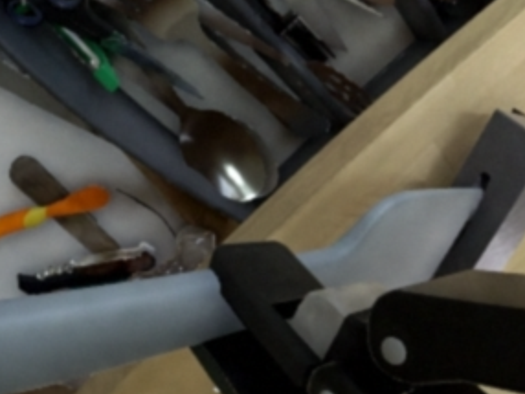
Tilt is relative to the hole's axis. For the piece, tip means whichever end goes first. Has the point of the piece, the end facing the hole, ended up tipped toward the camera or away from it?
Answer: Away from it
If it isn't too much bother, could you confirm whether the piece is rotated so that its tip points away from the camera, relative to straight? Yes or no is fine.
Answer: Yes
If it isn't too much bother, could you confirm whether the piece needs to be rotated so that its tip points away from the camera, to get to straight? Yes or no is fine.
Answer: No
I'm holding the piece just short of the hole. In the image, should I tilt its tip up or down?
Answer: Down
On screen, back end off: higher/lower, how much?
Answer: Lower, 2°
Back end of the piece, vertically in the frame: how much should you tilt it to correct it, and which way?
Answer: 2°, up
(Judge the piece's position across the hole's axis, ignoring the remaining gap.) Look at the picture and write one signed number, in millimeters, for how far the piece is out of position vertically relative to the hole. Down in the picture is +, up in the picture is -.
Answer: +3.1 mm
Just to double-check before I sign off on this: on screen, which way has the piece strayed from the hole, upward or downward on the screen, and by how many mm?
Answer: Downward, 3.1 mm
